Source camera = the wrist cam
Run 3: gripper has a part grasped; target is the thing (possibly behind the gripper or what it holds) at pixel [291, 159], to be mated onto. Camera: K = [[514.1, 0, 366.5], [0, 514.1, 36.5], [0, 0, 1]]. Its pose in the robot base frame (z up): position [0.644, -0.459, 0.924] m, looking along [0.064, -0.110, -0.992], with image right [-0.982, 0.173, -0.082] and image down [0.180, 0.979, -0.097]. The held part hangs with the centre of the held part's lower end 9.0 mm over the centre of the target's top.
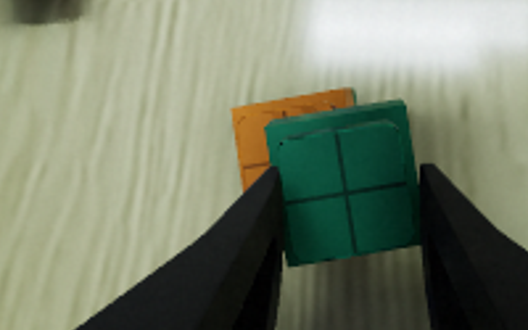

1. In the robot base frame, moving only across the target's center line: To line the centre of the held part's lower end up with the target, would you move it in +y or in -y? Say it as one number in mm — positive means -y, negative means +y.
+5

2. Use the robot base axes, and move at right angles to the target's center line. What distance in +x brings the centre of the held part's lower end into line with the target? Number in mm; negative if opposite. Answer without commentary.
+15

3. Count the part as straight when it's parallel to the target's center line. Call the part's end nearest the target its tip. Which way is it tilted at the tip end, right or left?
left

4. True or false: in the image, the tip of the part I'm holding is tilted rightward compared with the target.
False

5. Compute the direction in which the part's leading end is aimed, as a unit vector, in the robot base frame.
[0.09, -0.13, -0.99]

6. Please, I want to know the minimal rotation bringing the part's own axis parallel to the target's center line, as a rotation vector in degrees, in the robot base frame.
[7, 5, 0]

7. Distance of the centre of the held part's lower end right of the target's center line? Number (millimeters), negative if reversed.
+16

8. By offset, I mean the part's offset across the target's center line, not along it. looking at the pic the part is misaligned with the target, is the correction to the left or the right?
to the left

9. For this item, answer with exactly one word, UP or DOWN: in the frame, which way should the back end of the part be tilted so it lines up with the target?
UP

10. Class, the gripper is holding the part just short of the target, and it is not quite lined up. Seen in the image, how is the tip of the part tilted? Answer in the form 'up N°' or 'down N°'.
up 6°

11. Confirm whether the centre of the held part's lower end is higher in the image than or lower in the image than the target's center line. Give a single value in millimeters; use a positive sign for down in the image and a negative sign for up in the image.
+2

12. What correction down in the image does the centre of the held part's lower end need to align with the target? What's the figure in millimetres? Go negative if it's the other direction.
-2

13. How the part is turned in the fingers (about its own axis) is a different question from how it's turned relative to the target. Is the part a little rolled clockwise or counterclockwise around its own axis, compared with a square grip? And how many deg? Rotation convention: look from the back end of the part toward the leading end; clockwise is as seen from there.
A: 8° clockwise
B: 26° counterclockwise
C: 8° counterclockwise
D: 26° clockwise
C

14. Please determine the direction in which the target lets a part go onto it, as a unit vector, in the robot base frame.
[0.00, 0.00, -1.00]
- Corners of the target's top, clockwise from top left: [234, 116], [333, 99], [351, 204], [249, 220]
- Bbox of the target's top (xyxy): [234, 99, 351, 220]
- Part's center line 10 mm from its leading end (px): [346, 187]
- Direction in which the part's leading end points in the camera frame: [-0.03, -0.01, 1.00]
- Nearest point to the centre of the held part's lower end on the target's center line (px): [283, 164]
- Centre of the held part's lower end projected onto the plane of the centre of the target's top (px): [351, 168]
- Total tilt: 9°
